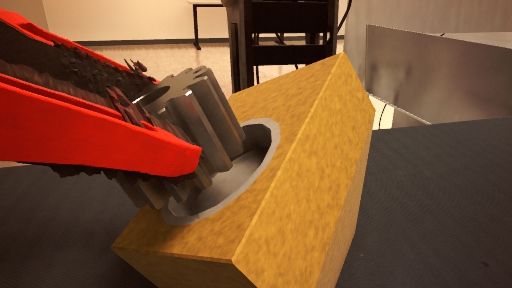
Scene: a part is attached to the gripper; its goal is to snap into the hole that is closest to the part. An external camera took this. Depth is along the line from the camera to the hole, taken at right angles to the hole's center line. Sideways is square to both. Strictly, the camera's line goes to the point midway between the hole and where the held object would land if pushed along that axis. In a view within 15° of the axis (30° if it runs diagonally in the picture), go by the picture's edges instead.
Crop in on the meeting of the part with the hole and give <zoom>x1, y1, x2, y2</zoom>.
<zoom>50, 18, 320, 288</zoom>
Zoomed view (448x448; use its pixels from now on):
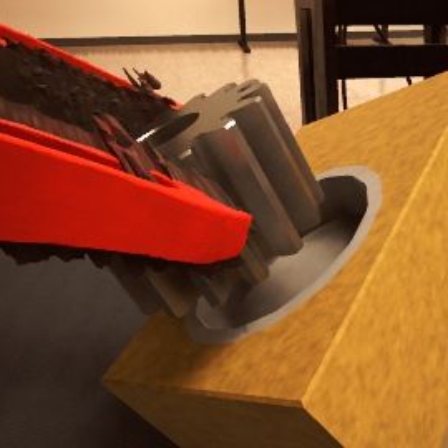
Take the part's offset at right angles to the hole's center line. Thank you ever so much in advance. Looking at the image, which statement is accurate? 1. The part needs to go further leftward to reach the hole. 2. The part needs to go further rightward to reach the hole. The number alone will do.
2
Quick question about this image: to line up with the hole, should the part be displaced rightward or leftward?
It should be displaced rightward.
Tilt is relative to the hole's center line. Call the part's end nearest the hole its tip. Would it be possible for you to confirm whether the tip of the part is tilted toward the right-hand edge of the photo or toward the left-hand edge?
It is tilted toward the left-hand edge.
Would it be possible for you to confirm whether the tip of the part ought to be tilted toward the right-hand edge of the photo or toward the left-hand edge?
It ought to be tilted toward the right-hand edge.
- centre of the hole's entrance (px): (279, 245)
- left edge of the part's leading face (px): (136, 304)
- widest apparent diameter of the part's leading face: 215 px
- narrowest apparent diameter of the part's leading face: 86 px
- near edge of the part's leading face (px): (260, 284)
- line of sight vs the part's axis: 67 degrees
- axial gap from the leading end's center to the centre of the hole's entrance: 7.7 mm
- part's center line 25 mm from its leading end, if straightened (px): (143, 148)
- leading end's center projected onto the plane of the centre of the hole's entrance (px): (254, 269)
